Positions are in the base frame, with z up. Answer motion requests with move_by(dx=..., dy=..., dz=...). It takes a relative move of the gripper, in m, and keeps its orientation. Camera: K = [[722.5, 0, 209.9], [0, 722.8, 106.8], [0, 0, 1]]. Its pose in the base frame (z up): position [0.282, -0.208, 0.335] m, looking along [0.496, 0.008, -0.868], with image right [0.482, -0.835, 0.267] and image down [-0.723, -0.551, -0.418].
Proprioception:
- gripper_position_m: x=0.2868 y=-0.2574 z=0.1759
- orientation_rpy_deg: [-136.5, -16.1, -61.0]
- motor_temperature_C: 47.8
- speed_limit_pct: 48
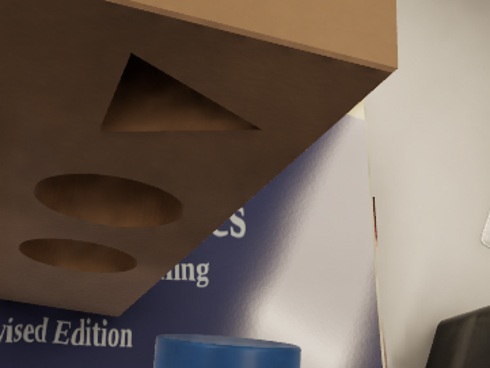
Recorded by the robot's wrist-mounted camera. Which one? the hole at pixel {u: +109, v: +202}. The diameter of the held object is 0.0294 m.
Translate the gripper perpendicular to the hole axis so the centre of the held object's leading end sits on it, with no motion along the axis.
move_by(dx=-0.0113, dy=0.0250, dz=-0.0099)

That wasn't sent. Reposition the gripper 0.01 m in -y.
move_by(dx=0.0000, dy=-0.0100, dz=0.0000)
